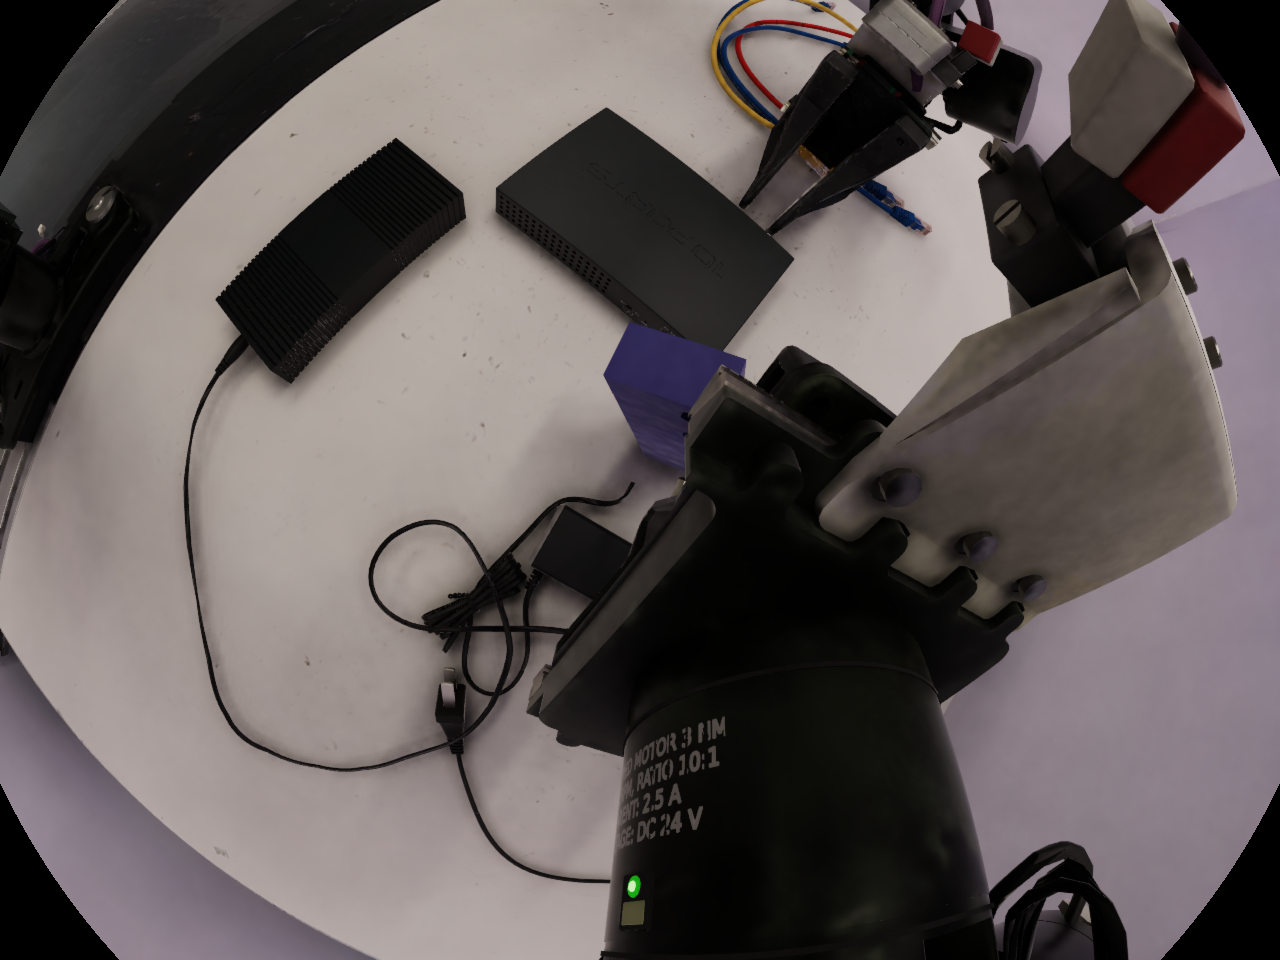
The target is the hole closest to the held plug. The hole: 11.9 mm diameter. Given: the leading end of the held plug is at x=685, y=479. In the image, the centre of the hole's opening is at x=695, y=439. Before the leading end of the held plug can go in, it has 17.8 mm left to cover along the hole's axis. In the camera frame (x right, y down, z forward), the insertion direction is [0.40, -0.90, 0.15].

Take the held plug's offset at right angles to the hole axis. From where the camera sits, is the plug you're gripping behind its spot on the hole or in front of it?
In front
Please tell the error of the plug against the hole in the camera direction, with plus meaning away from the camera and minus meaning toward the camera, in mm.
-3.1 mm
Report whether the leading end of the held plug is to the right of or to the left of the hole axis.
right
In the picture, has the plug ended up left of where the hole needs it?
No
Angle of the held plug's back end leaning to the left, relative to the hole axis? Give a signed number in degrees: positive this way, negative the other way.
-0.6
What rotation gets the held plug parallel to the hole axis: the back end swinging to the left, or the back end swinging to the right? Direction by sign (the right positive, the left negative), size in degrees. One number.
-0.6
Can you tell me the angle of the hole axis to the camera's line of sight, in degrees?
74.3
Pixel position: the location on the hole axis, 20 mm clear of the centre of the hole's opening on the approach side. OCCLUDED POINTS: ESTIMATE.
x=676, y=483
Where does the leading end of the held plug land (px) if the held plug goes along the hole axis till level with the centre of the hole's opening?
x=702, y=439
